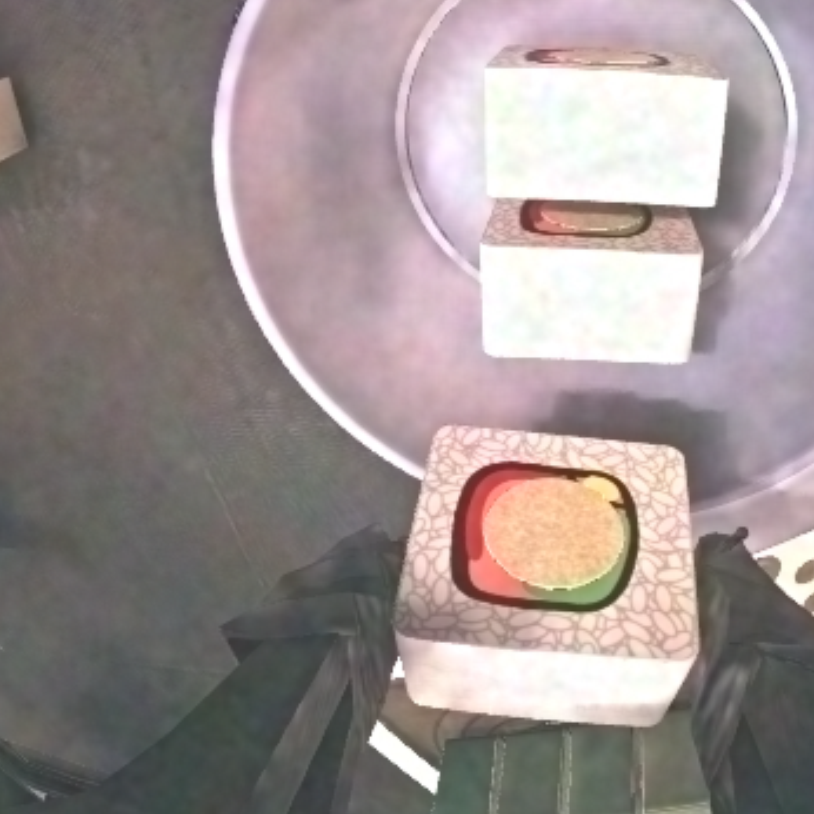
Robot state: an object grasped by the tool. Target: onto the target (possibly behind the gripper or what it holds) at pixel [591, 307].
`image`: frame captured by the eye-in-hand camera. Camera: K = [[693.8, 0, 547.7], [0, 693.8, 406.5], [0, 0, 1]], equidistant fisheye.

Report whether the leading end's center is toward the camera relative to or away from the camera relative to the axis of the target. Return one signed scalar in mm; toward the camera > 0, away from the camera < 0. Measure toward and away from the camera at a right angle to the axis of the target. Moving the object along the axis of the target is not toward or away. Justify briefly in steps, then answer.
Leading end at (563, 369), target at (591, 307)
Gap along the axis ≈ 6.4 mm
Pushed straight on, it lands at (565, 349)
Its miss has a component of 43.3 px away from the camera
Scale that way ≈ 5.07 px/mm
Offset = 43.3 / 5.07 = 8.5 mm
Answer: -8.5
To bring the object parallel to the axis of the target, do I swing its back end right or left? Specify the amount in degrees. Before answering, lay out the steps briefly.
Leading end at (563, 369)
50 mm back along its center line: (542, 634)
If it were straight, that would be at (547, 606)
The difference has a component of 4.5 px left
At about 8.66 px/mm, that's 4.5 / 8.66 = 0.5 mm
Its back end leans asin(0.5 / 50) = 1° that way, so its leading end points right
Answer: 1 deg right
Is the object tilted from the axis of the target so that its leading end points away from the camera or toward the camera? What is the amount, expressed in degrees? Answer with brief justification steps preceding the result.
If it were straight, the object would be seen about 32° from end-on
It's seen about 39° from end-on
Its back end leans 39 - 32 = 7° away from the camera, so its leading end points toward the camera
Answer: 7 deg toward
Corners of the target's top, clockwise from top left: (484, 246), (702, 254), (688, 365), (488, 358)
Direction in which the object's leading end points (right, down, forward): [0.07, -0.67, 0.74]
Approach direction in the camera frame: [0.06, -0.57, 0.82]
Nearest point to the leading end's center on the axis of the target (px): (591, 325)
